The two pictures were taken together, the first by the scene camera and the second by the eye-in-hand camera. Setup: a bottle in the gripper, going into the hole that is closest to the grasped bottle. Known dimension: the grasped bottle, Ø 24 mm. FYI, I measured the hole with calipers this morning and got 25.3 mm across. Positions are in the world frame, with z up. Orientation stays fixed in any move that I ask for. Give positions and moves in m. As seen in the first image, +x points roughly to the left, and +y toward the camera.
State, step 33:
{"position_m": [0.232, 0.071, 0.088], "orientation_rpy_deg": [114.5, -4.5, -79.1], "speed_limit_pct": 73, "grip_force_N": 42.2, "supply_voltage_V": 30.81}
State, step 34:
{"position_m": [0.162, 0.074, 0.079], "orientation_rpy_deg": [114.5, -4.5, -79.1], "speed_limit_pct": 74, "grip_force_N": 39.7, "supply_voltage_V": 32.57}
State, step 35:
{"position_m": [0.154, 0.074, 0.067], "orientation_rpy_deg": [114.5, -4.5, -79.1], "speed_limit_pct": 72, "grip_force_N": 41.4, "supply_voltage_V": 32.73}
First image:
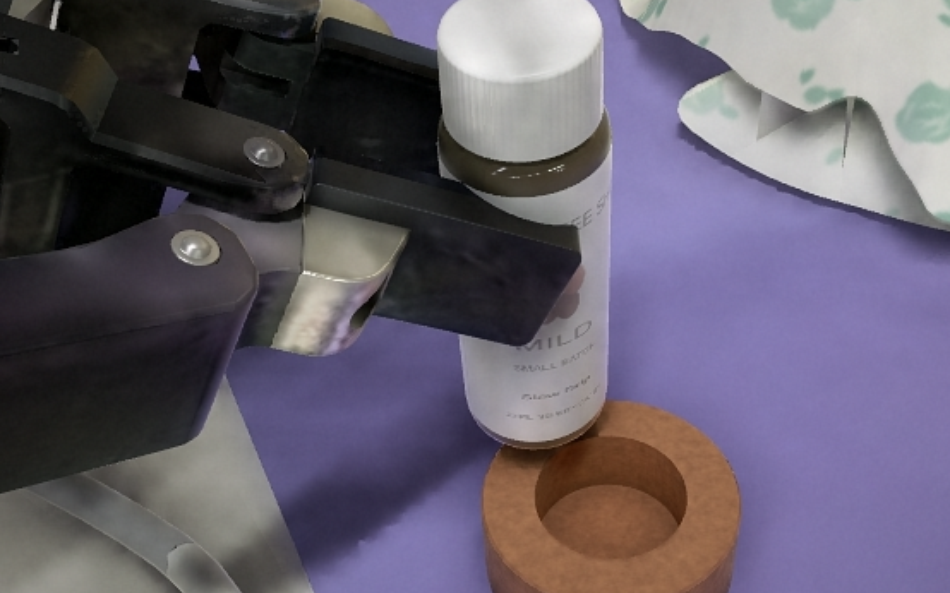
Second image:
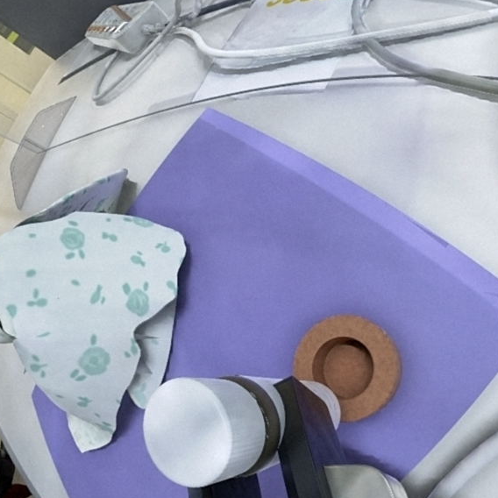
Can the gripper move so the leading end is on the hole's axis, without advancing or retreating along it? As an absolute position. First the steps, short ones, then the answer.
Now at [0.154, 0.074, 0.067]
Move by [-0.014, 0.014, 0.000]
x: 0.154 - 0.014 = 0.140
y: 0.074 + 0.014 = 0.088
z: 0.067 + 0.000 = 0.067
Answer: [0.140, 0.088, 0.067]

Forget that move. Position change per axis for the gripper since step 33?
[-0.078, 0.003, -0.021]
